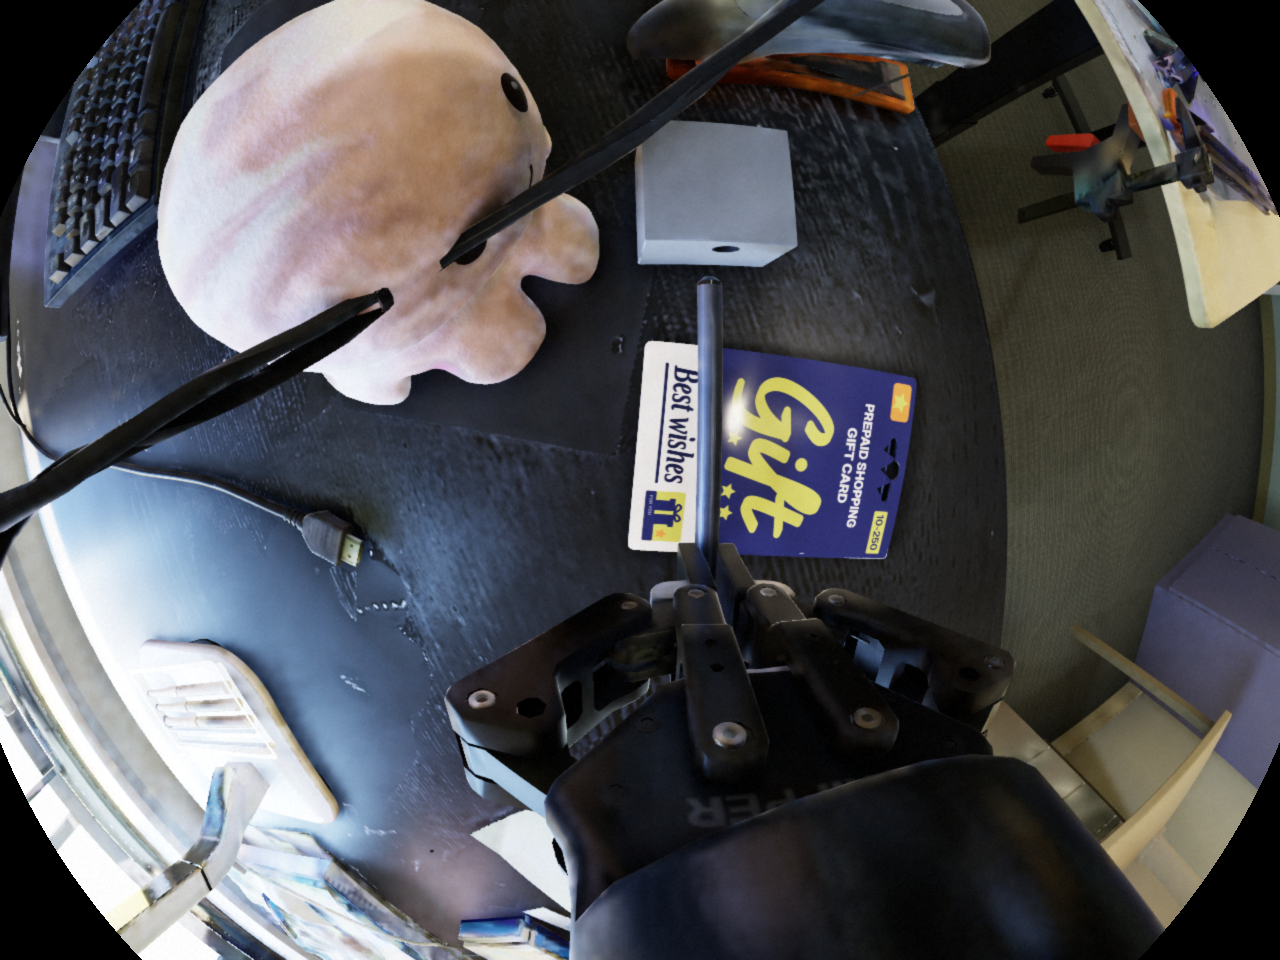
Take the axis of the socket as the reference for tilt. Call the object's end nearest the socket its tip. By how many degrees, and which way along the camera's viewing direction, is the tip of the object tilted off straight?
4.8° away from the camera
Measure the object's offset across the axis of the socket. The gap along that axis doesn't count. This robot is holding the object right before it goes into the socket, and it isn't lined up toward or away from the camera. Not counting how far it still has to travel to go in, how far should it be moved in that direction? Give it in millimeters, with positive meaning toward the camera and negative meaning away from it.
-15.2 mm
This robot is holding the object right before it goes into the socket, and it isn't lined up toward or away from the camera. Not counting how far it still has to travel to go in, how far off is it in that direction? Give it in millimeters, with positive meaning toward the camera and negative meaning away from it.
+15.2 mm
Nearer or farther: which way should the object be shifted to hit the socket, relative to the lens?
Farther
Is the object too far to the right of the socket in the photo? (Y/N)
N
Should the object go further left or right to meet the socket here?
right
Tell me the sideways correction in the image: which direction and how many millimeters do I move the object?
Right, 6.1 mm
